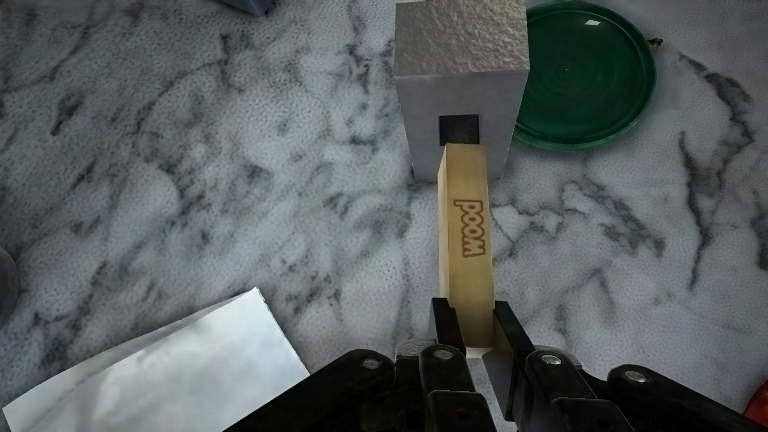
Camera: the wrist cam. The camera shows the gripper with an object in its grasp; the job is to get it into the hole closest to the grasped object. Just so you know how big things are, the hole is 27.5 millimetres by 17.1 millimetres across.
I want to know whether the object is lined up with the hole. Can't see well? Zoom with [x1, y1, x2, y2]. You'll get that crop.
[200, 0, 600, 400]
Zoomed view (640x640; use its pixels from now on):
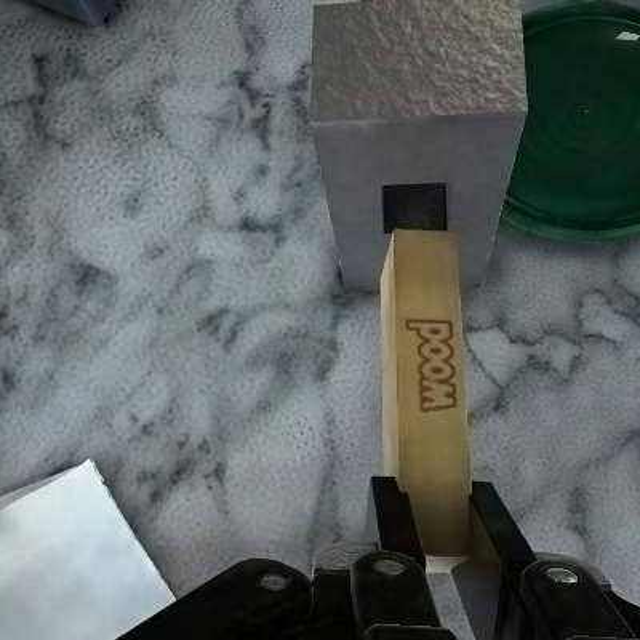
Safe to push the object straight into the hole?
No. Swing the object's rear end 7 degrees away from the viewer, pivoting on its leading end. Roll it 9 degrees anticlockwise, as seen from its rear end. Then push it straight in.
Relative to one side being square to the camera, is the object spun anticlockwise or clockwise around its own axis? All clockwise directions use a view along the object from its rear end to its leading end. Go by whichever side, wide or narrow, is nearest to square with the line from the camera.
clockwise
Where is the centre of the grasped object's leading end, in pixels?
[415, 256]
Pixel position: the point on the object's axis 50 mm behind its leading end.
[423, 451]
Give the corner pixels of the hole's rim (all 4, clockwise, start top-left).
[380, 185], [453, 182], [447, 232], [383, 234]
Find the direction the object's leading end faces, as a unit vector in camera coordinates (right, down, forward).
[0.03, -0.92, 0.40]
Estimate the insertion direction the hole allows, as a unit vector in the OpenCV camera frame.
[0.03, -0.96, 0.28]
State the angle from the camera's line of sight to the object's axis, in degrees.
60 degrees
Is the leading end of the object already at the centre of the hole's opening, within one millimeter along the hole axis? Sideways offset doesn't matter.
no
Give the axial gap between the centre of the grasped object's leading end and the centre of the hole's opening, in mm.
12 mm
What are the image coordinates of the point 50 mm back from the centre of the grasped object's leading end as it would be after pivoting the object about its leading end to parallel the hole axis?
[419, 457]
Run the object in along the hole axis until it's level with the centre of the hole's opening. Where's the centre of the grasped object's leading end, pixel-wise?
[415, 211]
